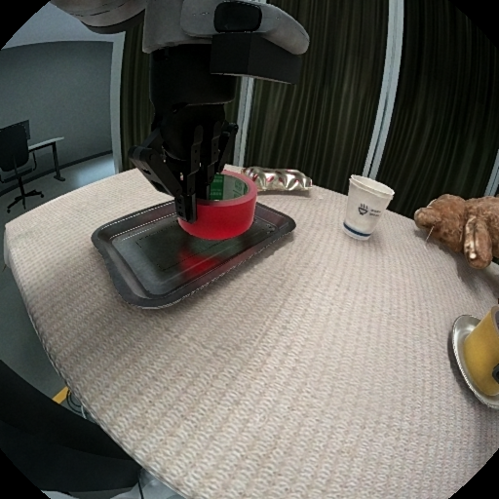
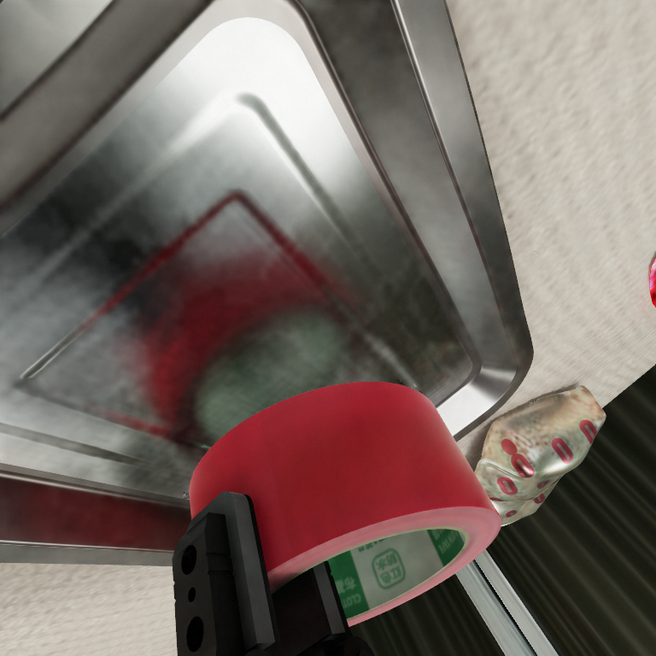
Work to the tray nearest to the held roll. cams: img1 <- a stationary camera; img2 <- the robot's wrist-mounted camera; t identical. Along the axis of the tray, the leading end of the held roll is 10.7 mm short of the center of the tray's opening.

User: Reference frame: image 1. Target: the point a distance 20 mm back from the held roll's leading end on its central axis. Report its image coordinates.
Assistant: (216,201)
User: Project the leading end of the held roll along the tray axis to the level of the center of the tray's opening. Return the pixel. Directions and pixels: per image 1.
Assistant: (215,221)
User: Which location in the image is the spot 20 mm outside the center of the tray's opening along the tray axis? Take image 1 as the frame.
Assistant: (195,211)
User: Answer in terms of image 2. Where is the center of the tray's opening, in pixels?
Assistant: (295,413)
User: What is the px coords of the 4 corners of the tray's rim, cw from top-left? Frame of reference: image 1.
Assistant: (94,231), (218,189), (295,222), (147,307)
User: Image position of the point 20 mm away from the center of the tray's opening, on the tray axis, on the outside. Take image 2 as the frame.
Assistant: (319,458)
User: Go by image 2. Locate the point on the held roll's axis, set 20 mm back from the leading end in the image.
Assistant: (338,516)
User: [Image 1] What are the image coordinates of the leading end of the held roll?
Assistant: (215,214)
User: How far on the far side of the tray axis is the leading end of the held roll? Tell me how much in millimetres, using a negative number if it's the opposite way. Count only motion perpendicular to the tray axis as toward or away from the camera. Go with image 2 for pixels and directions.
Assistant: 28.2
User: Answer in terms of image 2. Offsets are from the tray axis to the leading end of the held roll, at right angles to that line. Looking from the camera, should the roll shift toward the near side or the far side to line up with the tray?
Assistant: Near side
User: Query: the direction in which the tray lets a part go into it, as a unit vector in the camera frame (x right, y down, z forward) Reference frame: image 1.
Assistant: [-0.10, 0.82, 0.57]
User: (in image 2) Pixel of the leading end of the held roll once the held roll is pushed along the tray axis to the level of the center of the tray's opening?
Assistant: (311,446)
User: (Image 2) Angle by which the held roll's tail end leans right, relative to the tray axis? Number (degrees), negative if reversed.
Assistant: -8
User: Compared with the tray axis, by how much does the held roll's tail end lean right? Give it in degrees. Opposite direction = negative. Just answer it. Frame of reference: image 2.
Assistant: -8
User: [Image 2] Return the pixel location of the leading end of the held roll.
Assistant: (322,468)
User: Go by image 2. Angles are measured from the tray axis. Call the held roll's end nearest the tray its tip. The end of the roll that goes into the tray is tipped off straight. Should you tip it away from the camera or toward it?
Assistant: toward
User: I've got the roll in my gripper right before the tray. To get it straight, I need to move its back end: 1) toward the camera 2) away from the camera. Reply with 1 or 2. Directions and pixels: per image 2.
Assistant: 2
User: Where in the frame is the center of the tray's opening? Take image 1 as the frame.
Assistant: (195,225)
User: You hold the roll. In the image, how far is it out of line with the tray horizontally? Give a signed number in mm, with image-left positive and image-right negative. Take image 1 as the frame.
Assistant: -26.6 mm
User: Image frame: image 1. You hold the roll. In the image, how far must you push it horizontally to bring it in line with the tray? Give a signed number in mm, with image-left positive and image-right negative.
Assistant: +26.6 mm
